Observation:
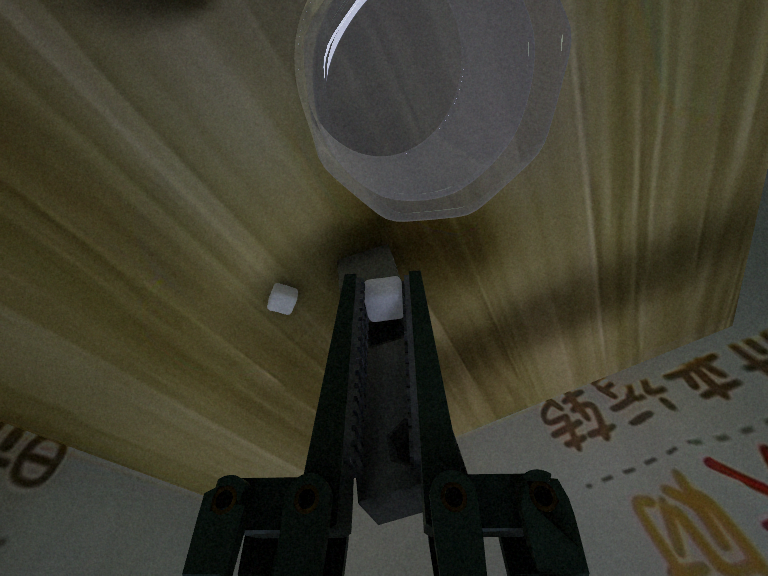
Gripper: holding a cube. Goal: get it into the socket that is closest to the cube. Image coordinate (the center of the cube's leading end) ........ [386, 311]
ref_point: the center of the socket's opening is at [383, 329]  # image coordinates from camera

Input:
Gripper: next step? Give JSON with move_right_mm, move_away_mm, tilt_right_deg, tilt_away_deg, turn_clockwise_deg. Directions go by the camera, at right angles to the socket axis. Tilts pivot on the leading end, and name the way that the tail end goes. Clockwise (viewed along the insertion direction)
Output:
{"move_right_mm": -4.1, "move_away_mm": 2.9, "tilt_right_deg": -6, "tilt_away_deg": 8, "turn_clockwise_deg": -5}
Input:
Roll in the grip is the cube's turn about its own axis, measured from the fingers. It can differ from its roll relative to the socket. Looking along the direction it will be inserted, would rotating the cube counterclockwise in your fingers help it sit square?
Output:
No
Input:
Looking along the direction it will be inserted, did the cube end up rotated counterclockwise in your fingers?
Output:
Yes
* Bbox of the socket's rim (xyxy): [364, 314, 404, 344]
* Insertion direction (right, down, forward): [0.26, 0.74, 0.62]
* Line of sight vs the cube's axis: 40°
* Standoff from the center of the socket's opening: 12.6 mm
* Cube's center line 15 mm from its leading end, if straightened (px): [377, 286]
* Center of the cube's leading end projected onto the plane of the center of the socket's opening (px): [393, 330]
